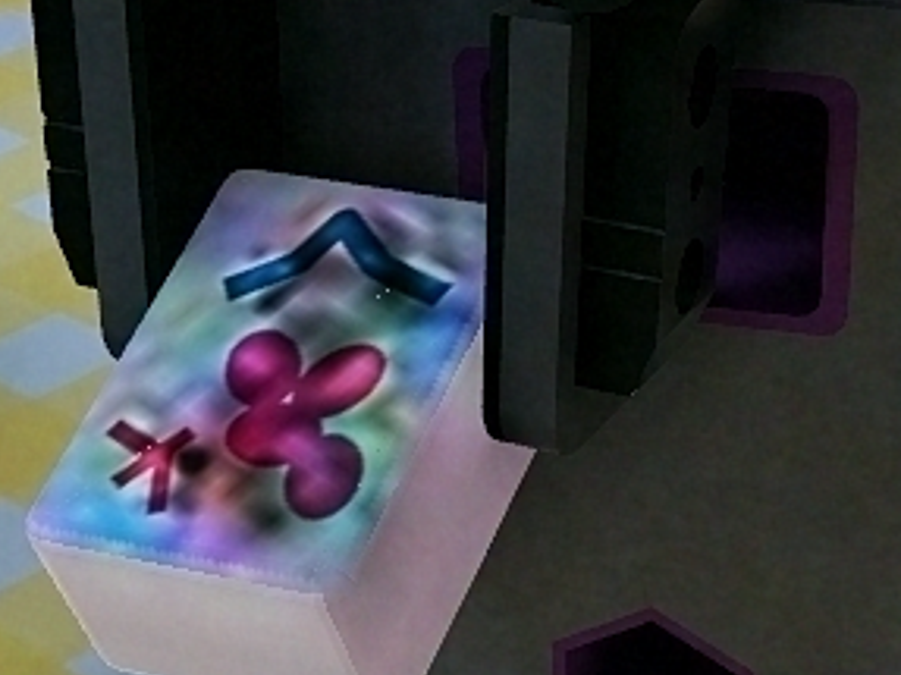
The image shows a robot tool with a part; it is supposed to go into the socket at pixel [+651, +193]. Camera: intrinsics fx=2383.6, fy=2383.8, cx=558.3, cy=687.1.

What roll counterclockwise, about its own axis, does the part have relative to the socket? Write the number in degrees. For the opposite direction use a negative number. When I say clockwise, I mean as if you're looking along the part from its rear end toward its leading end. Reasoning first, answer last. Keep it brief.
Across its leading end, its midline runs from x=265, y=237 to x=562, y=285
Matched to the socket, that would run from x=262, y=231 to x=564, y=292
So it's rolled about 3° counterclockwise
=> +3
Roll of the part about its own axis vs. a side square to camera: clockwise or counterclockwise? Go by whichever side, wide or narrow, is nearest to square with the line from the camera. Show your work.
Across its leading end, its midline runs from x=265, y=237 to x=562, y=285
Square to the camera, that would run from x=261, y=174 to x=555, y=346
So it's rolled about 34° counterclockwise
=> Counterclockwise
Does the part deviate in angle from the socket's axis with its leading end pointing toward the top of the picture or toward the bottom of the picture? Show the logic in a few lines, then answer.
Leading end at x=410, y=261
30 mm back along its center line: x=266, y=516
If it were straight, that would be at x=286, y=420
The difference has a component of 117.6 px toward the bottom of the picture
At about 10.52 px/mm, that's 117.6 / 10.52 = 11.2 mm
Its rear end leans asin(11.2 / 30) = 22° that way, so its leading end points toward the top of the picture
=> Up
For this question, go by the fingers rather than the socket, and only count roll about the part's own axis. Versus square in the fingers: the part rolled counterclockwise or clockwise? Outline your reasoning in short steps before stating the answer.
Across its leading end, its midline runs from x=265, y=237 to x=562, y=285
Square in the fingers, that would run from x=263, y=232 to x=564, y=291
So it's rolled about 3° counterclockwise
=> Counterclockwise
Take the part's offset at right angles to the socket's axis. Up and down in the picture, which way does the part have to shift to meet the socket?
Up
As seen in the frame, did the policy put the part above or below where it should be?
Below
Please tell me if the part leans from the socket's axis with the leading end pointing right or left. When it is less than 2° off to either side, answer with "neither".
Right
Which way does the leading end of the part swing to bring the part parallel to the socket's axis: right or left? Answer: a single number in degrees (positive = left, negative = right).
+7
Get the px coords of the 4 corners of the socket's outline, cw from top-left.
x=479, y=64, x=830, y=95, x=820, y=318, x=488, y=282
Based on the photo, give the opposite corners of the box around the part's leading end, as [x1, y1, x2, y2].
[231, 156, 584, 363]
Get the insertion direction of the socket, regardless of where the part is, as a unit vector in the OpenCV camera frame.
[0.28, -0.56, 0.78]
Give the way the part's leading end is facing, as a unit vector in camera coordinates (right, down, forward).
[0.37, -0.80, 0.47]
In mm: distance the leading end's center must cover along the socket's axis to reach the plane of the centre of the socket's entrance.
9.3 mm
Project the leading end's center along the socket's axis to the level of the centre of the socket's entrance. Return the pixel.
x=443, y=218
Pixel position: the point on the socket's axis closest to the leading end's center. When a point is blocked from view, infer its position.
x=624, y=236
